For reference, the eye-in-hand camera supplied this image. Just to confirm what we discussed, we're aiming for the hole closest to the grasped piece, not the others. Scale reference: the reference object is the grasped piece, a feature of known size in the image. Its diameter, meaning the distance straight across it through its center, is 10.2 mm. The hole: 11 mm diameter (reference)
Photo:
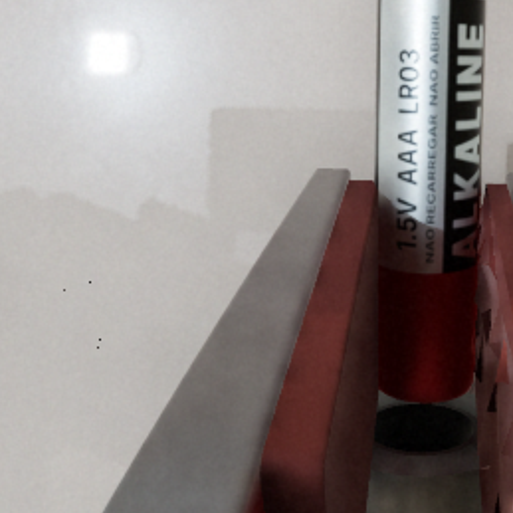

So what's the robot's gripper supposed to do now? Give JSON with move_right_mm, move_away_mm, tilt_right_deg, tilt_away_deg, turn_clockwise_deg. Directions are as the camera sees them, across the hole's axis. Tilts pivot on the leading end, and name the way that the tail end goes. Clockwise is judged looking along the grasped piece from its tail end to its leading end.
{"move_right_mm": -0.3, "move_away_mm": -2.2, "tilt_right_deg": 0, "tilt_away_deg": 2, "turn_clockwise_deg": 0}

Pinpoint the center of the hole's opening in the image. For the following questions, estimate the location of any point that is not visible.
(420, 426)

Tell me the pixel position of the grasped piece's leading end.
(424, 392)

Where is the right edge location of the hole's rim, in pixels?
(474, 427)

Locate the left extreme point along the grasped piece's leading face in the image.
(375, 391)

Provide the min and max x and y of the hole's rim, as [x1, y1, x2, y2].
[366, 403, 473, 452]

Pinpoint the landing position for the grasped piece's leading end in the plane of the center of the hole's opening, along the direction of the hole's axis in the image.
(423, 417)
